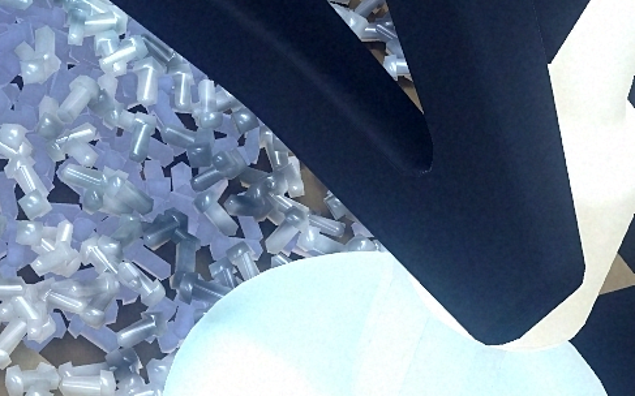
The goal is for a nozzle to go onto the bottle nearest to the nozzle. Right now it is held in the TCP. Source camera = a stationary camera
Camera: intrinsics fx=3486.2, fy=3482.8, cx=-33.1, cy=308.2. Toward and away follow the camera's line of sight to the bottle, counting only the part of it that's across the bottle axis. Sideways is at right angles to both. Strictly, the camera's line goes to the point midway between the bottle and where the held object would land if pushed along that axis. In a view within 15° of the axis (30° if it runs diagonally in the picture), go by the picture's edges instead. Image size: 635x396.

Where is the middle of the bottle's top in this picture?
(460, 271)

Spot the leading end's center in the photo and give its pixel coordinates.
(498, 278)

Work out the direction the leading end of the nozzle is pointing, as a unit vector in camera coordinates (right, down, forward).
[-0.22, 0.64, 0.74]

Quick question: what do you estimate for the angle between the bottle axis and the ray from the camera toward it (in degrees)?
42

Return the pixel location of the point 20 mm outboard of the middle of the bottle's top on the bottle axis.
(515, 125)

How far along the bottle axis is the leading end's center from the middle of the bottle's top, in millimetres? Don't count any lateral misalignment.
1.9 mm

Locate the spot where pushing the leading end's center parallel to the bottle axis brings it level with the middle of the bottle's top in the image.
(493, 291)

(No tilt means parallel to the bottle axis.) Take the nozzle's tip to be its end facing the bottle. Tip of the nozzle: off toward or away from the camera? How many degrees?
Toward, 4°

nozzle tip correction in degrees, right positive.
4

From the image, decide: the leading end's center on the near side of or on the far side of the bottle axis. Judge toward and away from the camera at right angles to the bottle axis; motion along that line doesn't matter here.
near side

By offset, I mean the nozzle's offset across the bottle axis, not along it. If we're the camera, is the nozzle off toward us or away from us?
toward us
